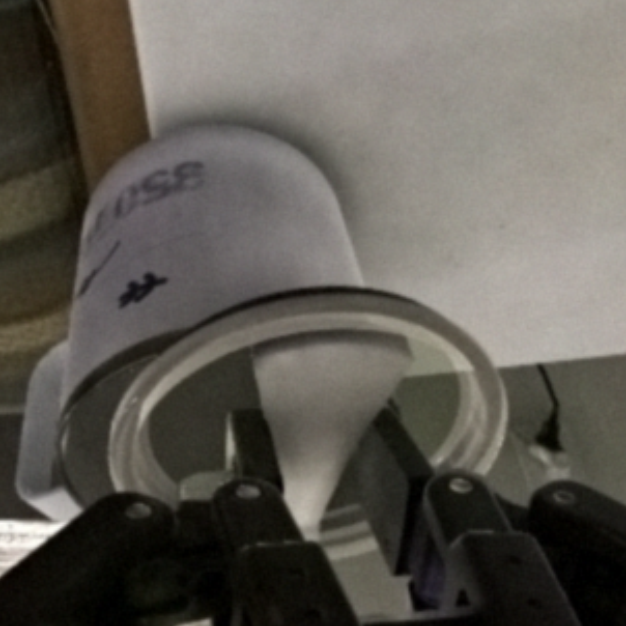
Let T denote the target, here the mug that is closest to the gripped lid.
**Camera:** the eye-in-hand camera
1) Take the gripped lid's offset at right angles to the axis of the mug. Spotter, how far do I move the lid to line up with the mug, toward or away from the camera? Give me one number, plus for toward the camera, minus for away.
-16.0 mm
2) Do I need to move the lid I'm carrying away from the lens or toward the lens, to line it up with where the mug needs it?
I need to move it away from the lens.
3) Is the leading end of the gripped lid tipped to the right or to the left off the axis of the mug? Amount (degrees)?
0 degrees
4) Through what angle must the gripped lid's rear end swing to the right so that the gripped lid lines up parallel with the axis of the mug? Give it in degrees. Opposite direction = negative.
0
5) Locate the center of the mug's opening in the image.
[231, 467]
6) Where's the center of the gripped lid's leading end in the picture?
[306, 426]
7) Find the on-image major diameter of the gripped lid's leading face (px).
359 px
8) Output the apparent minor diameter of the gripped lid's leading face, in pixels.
234 px
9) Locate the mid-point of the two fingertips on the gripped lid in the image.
[307, 445]
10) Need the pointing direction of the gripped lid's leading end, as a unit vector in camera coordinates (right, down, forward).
[0.03, -0.69, 0.73]
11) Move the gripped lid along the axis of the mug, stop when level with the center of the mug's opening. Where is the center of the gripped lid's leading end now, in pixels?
[305, 417]
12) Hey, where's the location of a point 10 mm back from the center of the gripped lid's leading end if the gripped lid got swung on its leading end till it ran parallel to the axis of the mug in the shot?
[311, 461]
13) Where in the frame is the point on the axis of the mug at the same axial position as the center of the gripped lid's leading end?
[231, 475]
